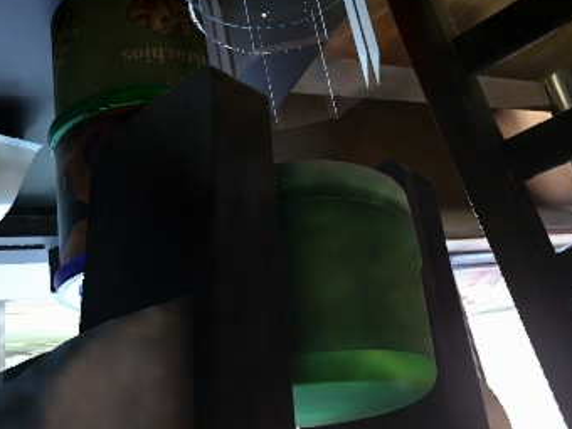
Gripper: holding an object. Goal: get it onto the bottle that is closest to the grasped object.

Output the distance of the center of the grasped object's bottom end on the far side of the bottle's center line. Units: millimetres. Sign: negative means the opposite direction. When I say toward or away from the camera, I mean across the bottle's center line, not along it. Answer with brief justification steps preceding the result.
Leading end at (294, 218), bottle at (299, 87)
Gap along the axis ≈ 15.5 mm
Pushed straight on, it lands at (271, 100)
Its miss has a component of 7.2 px further from the camera
Scale that way ≈ 4.26 px/mm
Offset = 7.2 / 4.26 = 1.7 mm
Answer: 1.7
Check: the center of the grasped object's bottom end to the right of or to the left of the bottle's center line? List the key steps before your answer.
Leading end at (294, 218), bottle at (299, 87)
Gap along the axis ≈ 15.5 mm
Pushed straight on, it lands at (271, 100)
Its miss has a component of 30.8 px to the left
Scale that way ≈ 8.27 px/mm
Offset = 30.8 / 8.27 = 3.7 mm
Answer: Left
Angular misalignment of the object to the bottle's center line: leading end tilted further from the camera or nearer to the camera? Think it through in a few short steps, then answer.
If it were straight, the object would be seen about 70° from end-on
It's seen about 64° from end-on
Its rear end leans 70 - 64 = 6° nearer to the camera, so its leading end points further from the camera
Answer: Further
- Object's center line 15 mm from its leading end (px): (309, 350)
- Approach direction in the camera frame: [-0.19, -0.90, 0.39]
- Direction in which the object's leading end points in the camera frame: [-0.11, -0.86, 0.49]
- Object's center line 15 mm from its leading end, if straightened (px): (321, 351)
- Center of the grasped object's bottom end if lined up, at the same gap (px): (326, 206)
